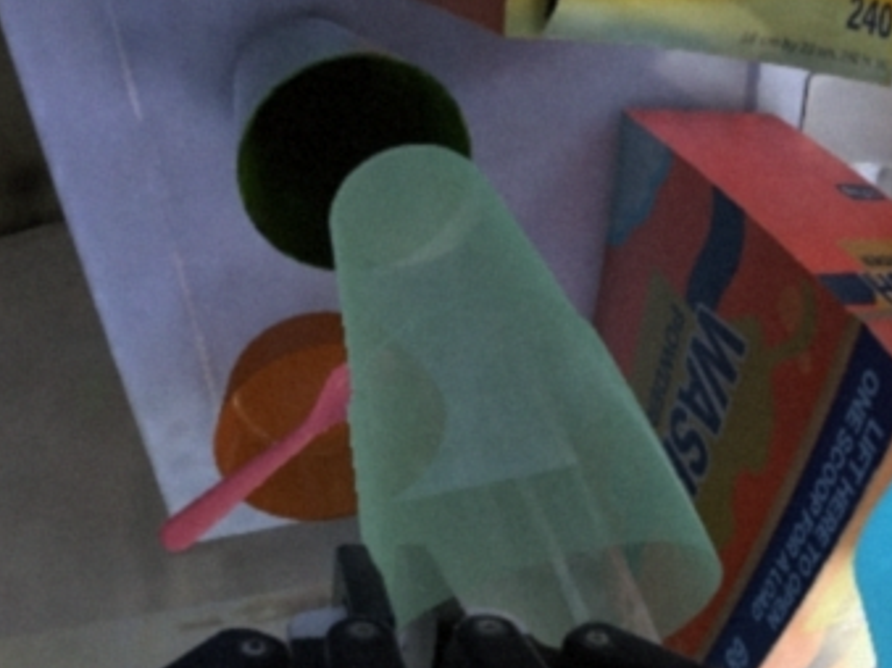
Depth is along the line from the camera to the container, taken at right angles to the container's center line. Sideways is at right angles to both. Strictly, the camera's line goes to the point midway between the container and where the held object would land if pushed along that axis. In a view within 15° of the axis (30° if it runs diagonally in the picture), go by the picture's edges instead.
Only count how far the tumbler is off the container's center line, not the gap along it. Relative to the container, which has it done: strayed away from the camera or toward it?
away
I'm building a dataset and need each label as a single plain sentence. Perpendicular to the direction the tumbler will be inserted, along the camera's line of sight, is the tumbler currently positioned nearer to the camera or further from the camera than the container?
It is positioned further from the camera.
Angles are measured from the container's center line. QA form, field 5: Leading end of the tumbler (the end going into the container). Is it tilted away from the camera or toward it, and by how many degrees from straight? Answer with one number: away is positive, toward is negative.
-8°
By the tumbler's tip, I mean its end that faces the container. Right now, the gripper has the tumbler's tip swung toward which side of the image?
Right
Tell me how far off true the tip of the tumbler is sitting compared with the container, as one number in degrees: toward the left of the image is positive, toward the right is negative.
-6°
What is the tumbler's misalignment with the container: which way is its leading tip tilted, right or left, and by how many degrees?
Right, 6 degrees
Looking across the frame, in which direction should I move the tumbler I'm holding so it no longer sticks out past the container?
To the left.
